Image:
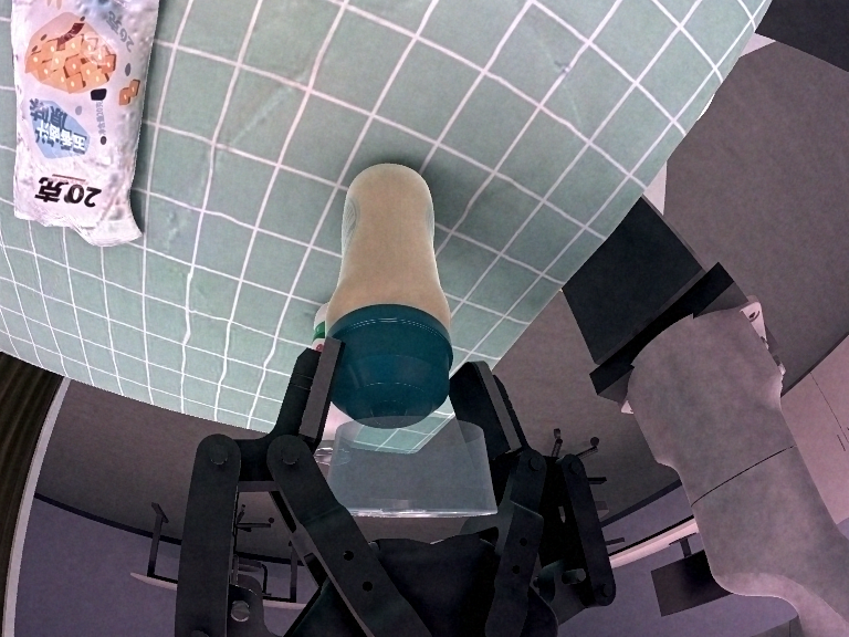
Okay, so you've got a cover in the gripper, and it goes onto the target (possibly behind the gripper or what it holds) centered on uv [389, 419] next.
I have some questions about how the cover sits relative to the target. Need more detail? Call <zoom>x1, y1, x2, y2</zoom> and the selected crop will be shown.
<zoom>310, 340, 510, 540</zoom>
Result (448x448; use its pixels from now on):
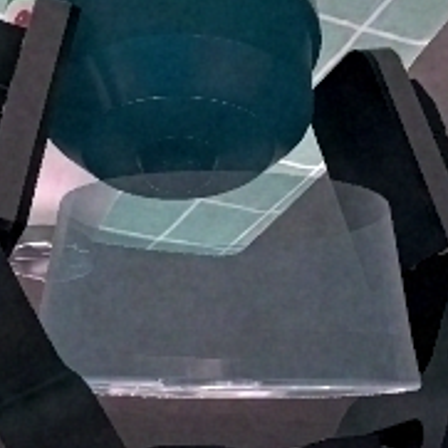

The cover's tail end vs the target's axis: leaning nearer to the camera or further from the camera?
further
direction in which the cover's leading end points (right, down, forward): [-0.01, -0.87, 0.49]
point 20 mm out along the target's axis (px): (183, 302)

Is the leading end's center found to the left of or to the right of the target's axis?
right
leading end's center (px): (224, 214)
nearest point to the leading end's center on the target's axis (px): (180, 216)

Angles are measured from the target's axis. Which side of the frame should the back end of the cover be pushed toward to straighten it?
Right

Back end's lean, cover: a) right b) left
b
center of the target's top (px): (179, 178)

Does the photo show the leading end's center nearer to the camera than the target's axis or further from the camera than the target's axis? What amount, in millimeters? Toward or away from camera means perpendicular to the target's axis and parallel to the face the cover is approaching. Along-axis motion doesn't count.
further, 0.1 mm
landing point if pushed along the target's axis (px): (221, 176)
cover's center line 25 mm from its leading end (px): (223, 385)
